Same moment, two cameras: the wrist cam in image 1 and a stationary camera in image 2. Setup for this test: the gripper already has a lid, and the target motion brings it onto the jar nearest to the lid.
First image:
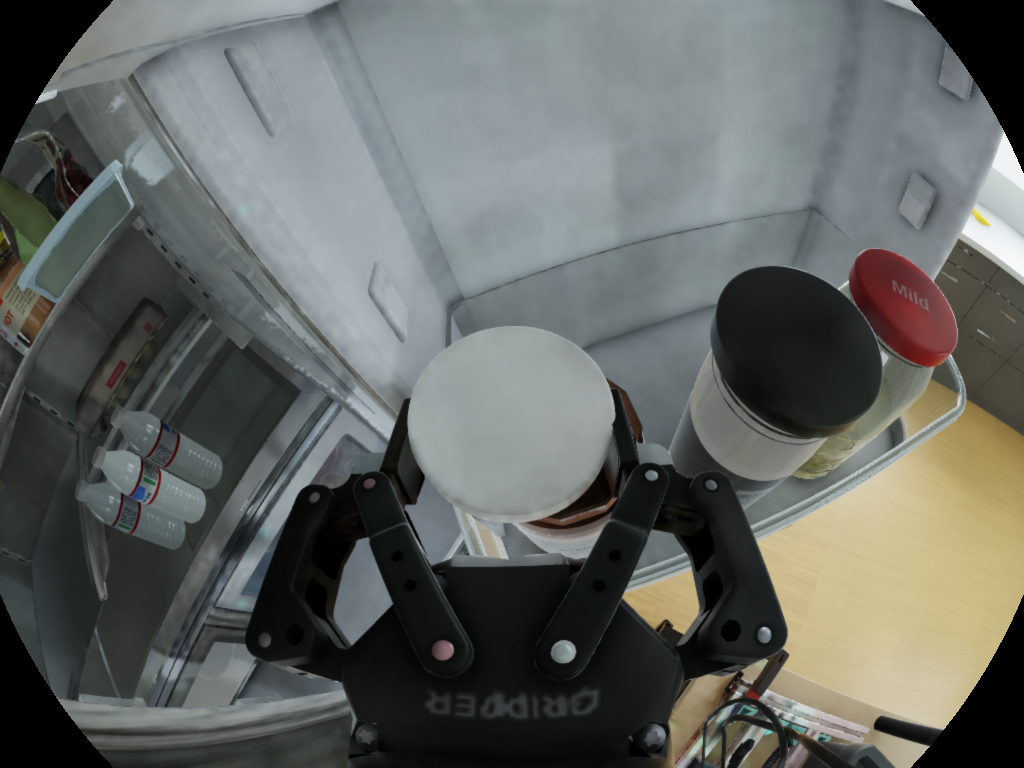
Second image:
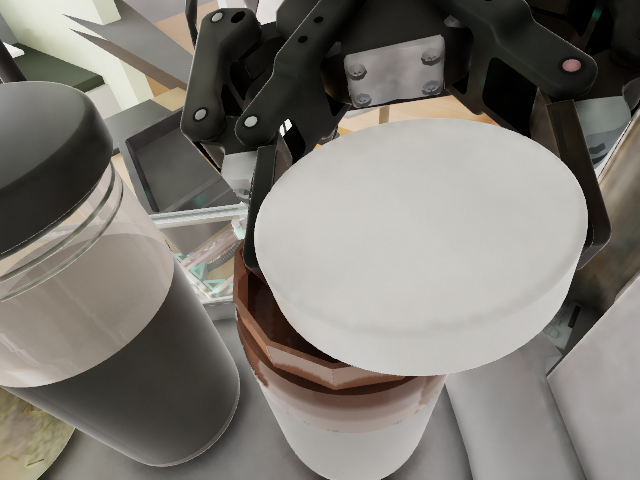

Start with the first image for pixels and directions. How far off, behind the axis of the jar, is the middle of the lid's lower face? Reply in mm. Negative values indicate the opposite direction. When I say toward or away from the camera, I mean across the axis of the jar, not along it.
+6
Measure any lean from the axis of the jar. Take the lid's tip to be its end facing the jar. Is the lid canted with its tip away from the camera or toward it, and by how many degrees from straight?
Tip away from the camera, 5°
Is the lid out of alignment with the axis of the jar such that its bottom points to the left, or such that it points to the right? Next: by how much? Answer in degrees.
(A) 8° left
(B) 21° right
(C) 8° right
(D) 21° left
A
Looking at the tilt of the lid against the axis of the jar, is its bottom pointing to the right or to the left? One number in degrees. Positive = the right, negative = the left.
-8
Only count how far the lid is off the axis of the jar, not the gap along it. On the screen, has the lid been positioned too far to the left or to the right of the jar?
It has been positioned too far to the left.
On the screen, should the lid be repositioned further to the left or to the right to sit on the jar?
It should be repositioned further to the right.
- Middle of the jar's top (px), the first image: (557, 435)
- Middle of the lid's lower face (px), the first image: (512, 426)
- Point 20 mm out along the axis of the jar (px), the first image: (551, 412)
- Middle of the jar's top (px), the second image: (344, 257)
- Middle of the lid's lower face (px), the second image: (405, 241)
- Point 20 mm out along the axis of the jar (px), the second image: (342, 205)
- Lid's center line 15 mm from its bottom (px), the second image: (401, 197)
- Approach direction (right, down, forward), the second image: [0.08, 0.68, 0.73]
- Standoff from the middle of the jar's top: 9 mm
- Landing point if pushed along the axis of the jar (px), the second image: (402, 263)
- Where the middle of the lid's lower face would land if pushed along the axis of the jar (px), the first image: (516, 436)
